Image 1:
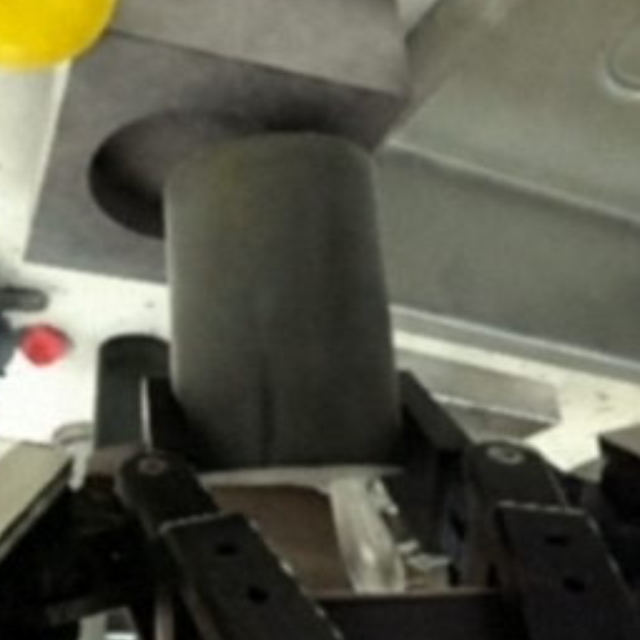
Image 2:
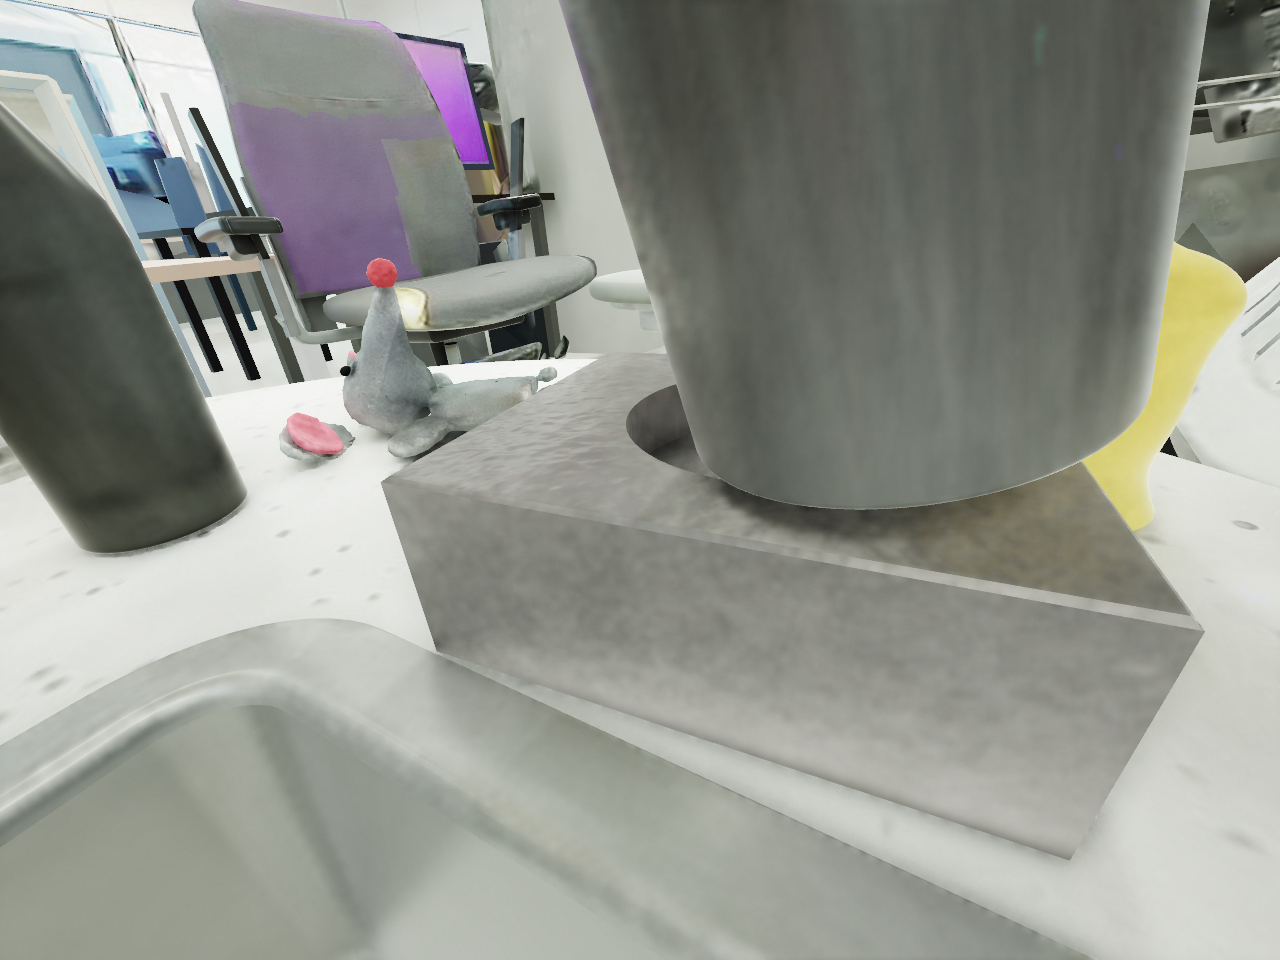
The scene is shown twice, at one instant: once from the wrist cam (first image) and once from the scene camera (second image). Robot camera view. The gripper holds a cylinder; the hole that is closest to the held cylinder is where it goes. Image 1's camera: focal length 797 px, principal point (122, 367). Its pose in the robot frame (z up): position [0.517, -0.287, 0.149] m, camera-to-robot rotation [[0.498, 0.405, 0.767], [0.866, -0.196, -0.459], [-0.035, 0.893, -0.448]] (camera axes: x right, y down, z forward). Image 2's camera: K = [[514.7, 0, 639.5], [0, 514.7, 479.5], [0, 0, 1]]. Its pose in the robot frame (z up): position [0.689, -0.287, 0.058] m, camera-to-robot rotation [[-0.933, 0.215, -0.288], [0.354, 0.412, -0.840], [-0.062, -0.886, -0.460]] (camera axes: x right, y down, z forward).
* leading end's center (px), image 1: (267, 182)
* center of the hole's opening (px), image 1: (189, 182)
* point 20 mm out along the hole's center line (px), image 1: (189, 255)
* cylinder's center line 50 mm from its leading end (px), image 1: (285, 417)
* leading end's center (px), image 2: (882, 397)
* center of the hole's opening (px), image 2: (777, 413)
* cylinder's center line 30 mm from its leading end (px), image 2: (848, 82)
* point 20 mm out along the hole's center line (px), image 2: (787, 270)
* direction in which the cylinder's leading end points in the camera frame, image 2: [0.31, 0.83, 0.46]
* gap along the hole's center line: 8 mm
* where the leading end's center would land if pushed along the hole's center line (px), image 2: (872, 459)
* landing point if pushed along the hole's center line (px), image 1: (265, 154)
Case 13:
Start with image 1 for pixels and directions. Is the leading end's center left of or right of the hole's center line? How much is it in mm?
right, 17 mm
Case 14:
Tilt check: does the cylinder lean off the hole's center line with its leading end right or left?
left
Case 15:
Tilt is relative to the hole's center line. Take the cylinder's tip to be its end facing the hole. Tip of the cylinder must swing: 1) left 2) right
2
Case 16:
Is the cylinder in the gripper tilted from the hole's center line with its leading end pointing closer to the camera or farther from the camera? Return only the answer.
closer
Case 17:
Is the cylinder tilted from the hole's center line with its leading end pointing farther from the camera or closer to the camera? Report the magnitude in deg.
closer, 15°
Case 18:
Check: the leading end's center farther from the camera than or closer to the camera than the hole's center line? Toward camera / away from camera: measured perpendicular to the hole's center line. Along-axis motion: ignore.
closer
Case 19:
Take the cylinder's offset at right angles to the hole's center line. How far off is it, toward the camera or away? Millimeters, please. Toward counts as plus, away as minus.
+8 mm
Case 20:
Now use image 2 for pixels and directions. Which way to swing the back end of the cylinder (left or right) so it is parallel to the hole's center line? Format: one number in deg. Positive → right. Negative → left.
13
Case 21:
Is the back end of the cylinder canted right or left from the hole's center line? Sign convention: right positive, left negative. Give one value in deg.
-13
